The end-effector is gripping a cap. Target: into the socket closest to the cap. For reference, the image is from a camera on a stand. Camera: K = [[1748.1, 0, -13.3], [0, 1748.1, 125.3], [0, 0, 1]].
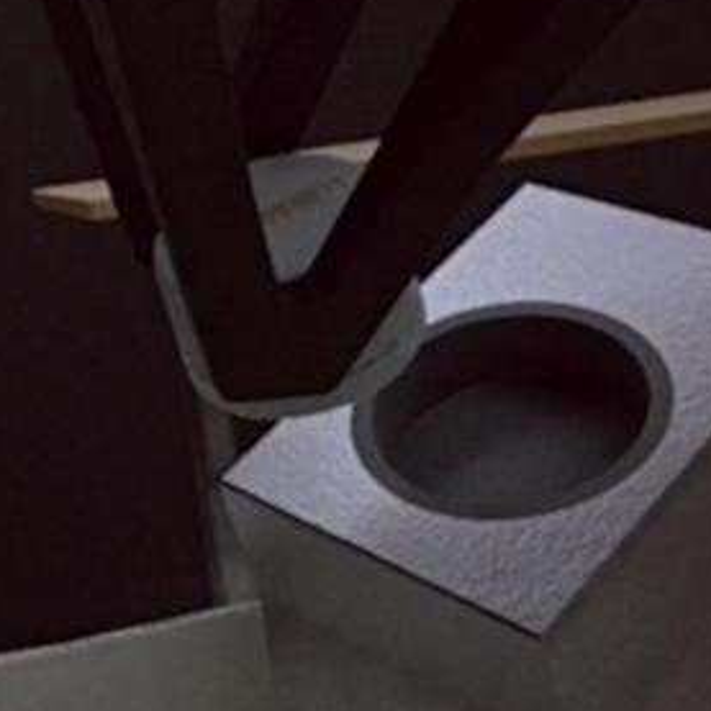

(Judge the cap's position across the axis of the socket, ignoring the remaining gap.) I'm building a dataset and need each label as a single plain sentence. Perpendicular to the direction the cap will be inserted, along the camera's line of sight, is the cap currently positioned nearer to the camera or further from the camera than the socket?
It is positioned nearer to the camera.

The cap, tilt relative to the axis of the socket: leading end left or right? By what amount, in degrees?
1 degree right
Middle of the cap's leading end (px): [305, 337]
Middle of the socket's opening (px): [506, 403]
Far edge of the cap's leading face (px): [291, 268]
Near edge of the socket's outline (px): [540, 498]
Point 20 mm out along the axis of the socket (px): [477, 288]
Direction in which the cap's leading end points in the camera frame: [0.34, 0.82, 0.46]
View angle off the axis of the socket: 48 degrees
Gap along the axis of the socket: 22.4 mm
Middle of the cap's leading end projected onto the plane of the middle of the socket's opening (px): [345, 463]
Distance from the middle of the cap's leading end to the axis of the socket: 22.9 mm
